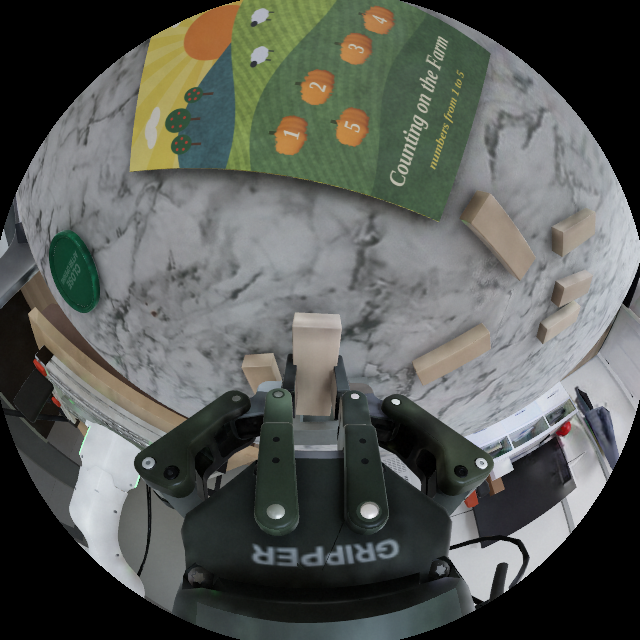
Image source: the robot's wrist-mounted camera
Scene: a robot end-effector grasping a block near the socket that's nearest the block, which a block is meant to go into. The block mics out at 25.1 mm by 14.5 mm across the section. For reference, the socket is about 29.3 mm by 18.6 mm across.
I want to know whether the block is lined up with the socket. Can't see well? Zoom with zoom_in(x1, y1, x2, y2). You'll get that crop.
zoom_in(240, 280, 420, 460)
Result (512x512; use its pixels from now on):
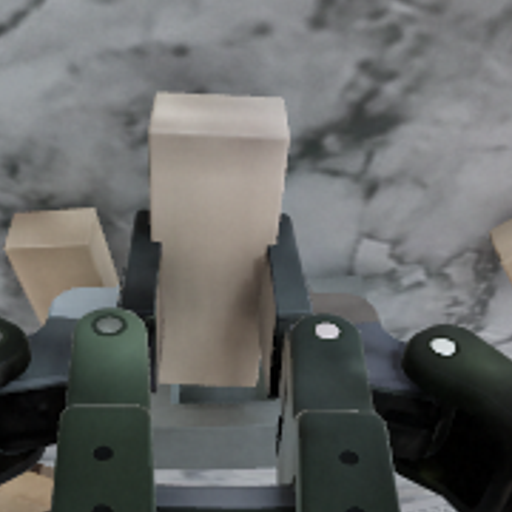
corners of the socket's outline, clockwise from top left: (174, 349), (274, 345), (276, 401), (170, 404)

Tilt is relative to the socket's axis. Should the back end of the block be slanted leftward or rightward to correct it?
It should be slanted leftward.
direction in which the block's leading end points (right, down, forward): [-0.05, 0.86, 0.51]
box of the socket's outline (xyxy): [170, 345, 276, 404]

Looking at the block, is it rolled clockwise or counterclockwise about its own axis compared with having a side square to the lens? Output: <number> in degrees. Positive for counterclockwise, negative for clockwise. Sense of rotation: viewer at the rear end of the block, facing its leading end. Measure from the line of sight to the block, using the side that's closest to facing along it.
+1
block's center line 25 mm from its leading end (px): (210, 299)
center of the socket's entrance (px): (223, 374)

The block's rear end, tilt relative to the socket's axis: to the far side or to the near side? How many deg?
4° to the far side

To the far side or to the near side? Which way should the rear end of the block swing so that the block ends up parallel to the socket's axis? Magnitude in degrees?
4° to the near side
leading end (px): (207, 364)

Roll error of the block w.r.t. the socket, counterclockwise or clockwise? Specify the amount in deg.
1° counterclockwise

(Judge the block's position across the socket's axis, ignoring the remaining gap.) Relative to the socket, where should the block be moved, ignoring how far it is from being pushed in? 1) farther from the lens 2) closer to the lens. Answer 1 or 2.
1

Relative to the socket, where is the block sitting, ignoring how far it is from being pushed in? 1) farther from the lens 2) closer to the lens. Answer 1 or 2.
2
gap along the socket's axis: 16.0 mm
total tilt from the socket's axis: 9°
